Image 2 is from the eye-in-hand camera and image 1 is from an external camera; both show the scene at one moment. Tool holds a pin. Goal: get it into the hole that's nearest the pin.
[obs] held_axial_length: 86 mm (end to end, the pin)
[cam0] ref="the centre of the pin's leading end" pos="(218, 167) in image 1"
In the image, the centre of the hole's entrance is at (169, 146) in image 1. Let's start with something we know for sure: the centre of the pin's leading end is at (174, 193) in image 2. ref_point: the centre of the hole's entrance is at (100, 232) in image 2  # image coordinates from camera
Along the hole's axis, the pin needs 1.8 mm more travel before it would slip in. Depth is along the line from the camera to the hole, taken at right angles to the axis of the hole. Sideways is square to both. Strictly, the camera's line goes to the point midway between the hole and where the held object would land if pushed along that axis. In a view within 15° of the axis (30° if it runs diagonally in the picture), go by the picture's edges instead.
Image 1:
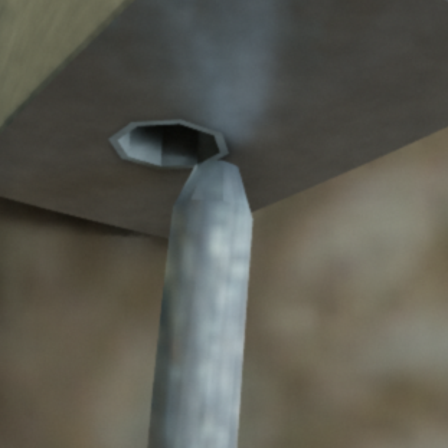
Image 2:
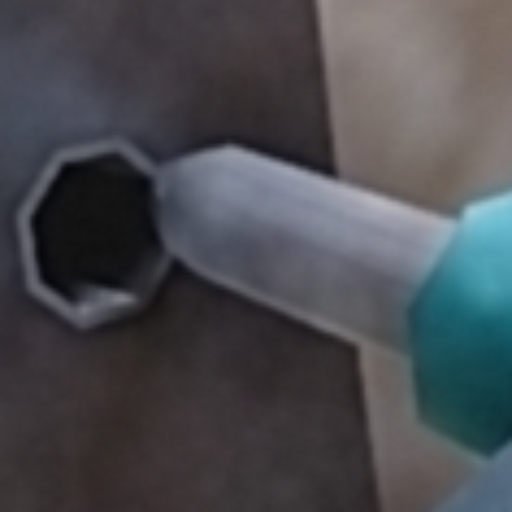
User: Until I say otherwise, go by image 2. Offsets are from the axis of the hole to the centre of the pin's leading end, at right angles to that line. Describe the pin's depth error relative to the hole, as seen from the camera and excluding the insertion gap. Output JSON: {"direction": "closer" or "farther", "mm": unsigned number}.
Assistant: {"direction": "farther", "mm": 4.4}
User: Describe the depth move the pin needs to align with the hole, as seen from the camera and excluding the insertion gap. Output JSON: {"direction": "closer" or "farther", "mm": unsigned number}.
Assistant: {"direction": "closer", "mm": 4.4}
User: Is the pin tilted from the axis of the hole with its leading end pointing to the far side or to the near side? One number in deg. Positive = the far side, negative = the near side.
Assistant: +2
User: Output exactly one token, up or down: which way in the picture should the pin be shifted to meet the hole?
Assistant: down
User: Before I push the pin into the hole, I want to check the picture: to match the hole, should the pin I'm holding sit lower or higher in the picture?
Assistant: lower
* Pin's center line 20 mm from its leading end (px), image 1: (202, 329)
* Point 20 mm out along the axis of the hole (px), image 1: (164, 310)
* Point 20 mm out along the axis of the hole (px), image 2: (257, 277)
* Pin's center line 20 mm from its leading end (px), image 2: (323, 252)
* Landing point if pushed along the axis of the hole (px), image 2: (160, 190)
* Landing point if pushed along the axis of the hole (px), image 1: (218, 153)
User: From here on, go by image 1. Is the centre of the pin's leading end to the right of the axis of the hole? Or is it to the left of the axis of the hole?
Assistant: Right
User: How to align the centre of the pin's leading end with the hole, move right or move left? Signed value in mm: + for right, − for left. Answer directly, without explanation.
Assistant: -6.0
